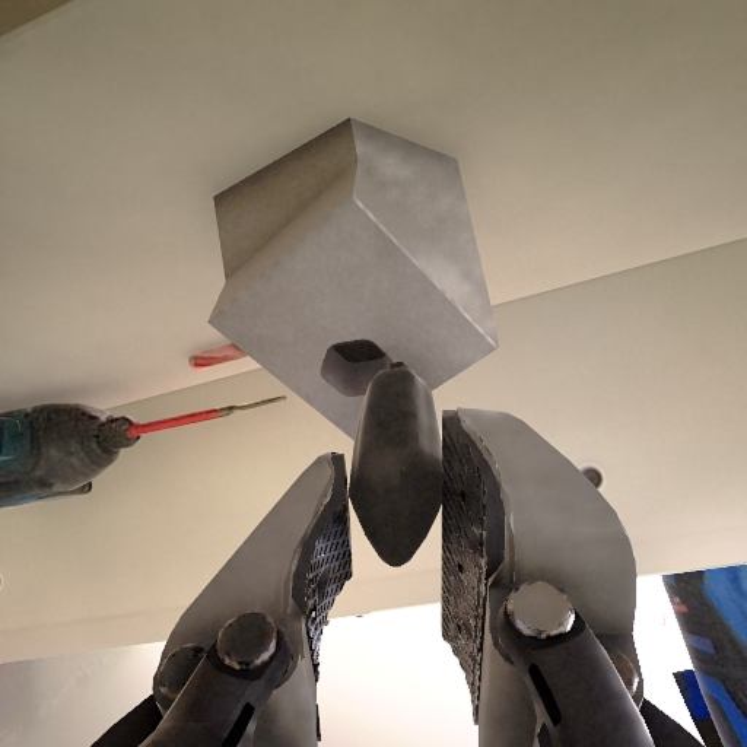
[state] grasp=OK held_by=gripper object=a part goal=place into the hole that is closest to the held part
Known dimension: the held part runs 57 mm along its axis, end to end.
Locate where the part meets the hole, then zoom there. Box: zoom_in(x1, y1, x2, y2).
zoom_in(210, 280, 550, 620)
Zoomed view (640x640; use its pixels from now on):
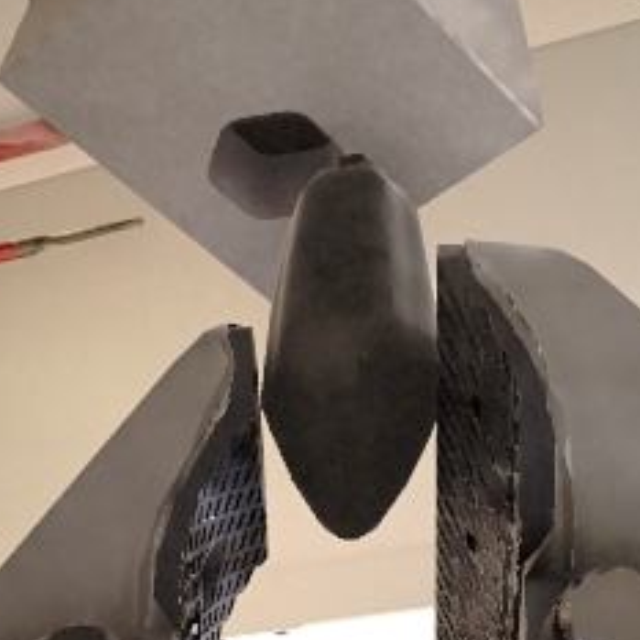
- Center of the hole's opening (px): (276, 167)
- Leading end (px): (353, 169)
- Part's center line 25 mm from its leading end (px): (352, 298)
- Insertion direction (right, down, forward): [0.04, -0.61, 0.79]
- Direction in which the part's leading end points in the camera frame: [0.04, -0.60, 0.80]
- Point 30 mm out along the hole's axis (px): (260, 322)
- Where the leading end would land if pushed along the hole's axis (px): (354, 150)
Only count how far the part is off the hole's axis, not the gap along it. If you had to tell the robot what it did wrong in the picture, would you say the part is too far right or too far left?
I'd say it's too far right.
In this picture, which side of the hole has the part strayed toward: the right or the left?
It has strayed toward the right.
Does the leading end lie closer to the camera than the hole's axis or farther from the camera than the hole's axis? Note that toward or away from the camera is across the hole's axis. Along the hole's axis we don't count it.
Closer
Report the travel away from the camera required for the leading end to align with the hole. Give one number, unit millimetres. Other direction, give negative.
4
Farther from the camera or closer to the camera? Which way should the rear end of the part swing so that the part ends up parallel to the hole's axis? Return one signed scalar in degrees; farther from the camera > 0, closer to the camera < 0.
1
